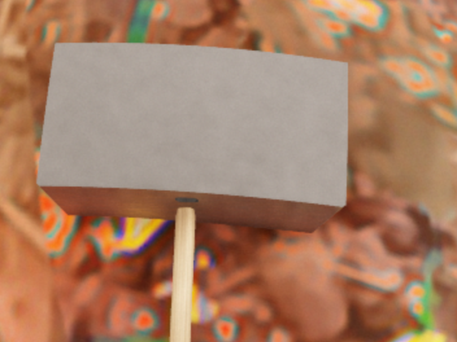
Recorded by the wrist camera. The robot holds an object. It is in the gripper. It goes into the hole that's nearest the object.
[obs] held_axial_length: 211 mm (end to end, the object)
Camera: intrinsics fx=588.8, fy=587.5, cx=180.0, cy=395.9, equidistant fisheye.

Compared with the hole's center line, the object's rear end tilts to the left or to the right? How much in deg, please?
Right, 1.6°
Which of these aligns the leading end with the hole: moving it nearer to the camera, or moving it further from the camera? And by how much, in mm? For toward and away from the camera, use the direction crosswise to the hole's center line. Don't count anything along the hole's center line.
Nearer, 8 mm
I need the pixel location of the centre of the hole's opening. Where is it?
(186, 200)
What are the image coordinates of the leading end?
(185, 209)
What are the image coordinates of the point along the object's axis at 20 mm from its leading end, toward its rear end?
(182, 283)
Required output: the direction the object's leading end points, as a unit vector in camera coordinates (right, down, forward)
[0.04, -1.00, 0.00]
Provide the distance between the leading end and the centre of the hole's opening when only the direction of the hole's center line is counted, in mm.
1 mm
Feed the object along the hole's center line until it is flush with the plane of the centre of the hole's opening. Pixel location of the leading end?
(186, 206)
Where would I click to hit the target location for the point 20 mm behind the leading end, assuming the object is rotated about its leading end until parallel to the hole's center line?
(180, 284)
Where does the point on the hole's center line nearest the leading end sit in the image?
(186, 203)
